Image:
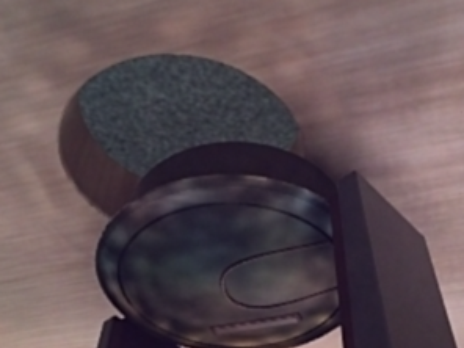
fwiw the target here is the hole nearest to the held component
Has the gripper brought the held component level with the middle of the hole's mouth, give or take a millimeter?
no
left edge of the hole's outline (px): [58, 147]
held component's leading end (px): [238, 225]
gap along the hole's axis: 3.3 mm
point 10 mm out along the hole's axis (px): [176, 200]
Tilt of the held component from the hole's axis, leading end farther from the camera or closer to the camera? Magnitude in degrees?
0.5° farther
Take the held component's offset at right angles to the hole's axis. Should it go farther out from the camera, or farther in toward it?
Farther in toward the camera, 11.9 mm.
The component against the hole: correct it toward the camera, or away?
toward the camera
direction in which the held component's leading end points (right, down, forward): [0.01, -0.70, 0.71]
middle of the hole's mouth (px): [182, 161]
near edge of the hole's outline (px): [189, 55]
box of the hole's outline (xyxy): [59, 55, 304, 242]
